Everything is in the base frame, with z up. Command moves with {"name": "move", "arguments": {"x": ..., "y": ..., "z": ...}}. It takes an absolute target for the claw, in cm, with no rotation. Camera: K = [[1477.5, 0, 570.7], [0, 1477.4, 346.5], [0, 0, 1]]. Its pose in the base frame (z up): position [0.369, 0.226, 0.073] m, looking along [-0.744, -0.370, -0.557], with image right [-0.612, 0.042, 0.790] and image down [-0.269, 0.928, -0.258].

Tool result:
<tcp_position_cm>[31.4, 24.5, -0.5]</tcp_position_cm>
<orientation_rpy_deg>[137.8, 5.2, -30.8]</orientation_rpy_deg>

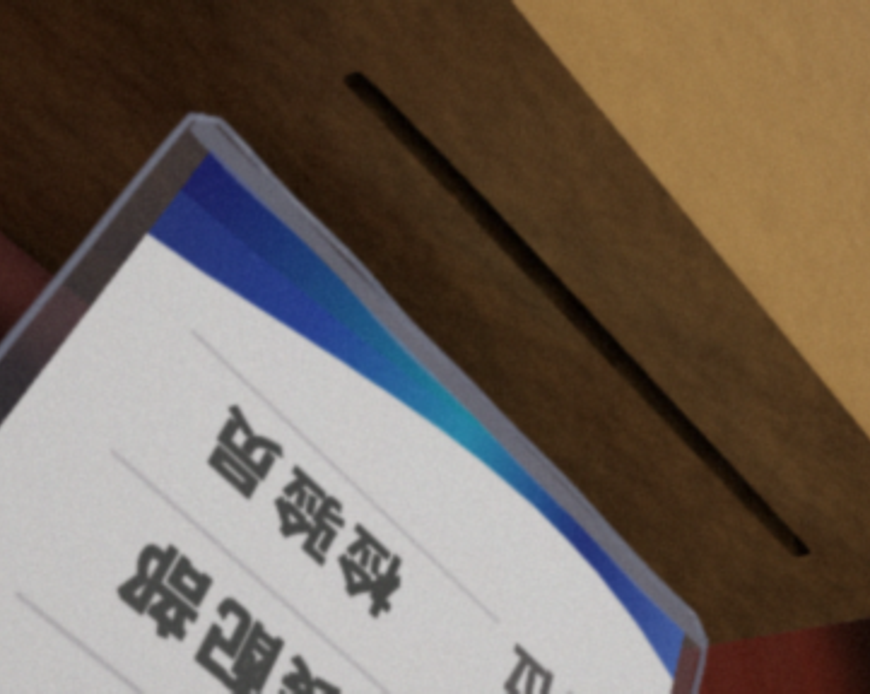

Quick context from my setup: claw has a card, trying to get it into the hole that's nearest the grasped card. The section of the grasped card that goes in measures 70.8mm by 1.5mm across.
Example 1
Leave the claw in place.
{"name": "move", "arguments": {"x": 31.4, "y": 24.5, "z": -0.5}}
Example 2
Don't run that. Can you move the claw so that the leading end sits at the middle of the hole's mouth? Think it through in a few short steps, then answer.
Now at [31.4, 24.5, -0.5]
Move by [-0.9, -0.4, 0.8]
x: 31.4 - 0.9 = 30.5
y: 24.5 - 0.4 = 24.1
z: -0.5 + 0.8 = 0.3
Final answer: {"name": "move", "arguments": {"x": 30.5, "y": 24.1, "z": 0.3}}
